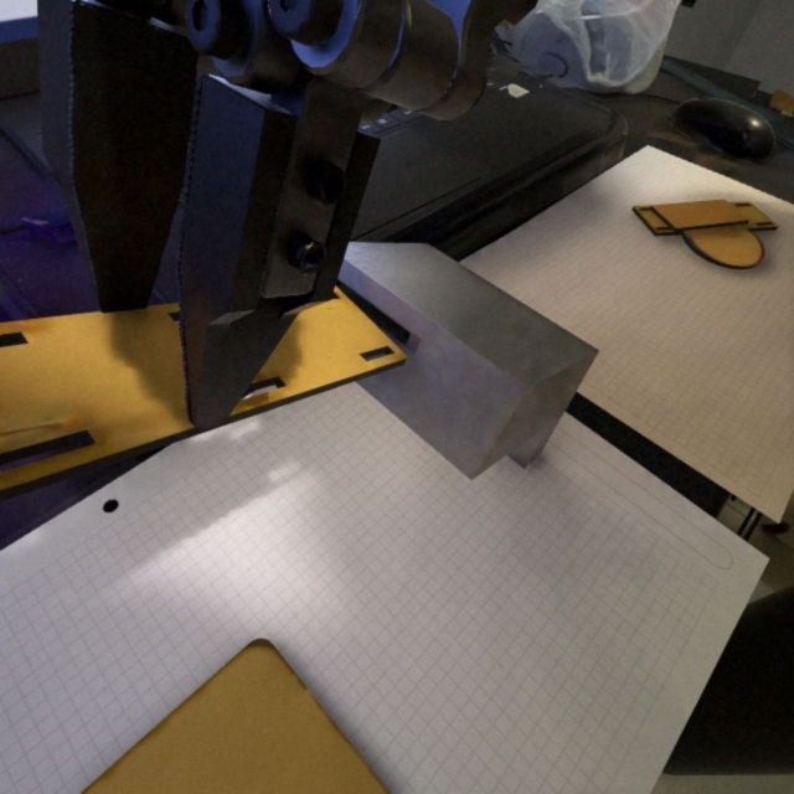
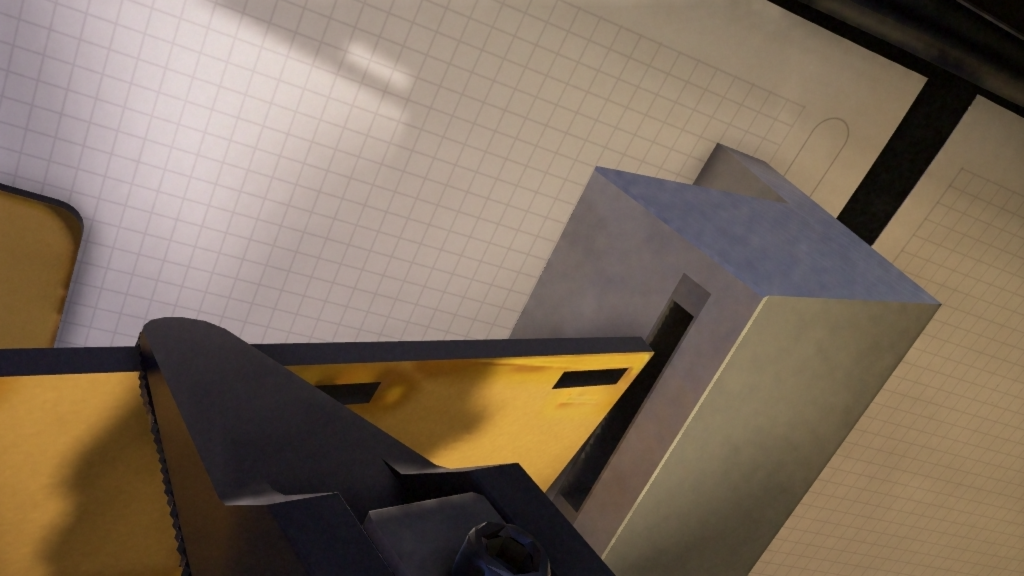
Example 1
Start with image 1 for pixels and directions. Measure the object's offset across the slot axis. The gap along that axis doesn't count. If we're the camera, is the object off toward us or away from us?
toward us
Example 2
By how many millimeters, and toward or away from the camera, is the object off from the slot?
2.5 mm toward the camera.
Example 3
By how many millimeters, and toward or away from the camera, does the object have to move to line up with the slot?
2.5 mm away from the camera.
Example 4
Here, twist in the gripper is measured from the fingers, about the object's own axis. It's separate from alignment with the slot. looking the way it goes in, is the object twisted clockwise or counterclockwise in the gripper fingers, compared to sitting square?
clockwise
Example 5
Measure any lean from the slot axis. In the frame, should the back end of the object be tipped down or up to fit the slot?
up
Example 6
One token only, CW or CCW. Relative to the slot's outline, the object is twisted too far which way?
CW
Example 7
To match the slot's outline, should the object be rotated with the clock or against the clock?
against
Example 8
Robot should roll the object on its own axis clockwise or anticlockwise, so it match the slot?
anticlockwise
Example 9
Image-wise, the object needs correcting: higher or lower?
Higher
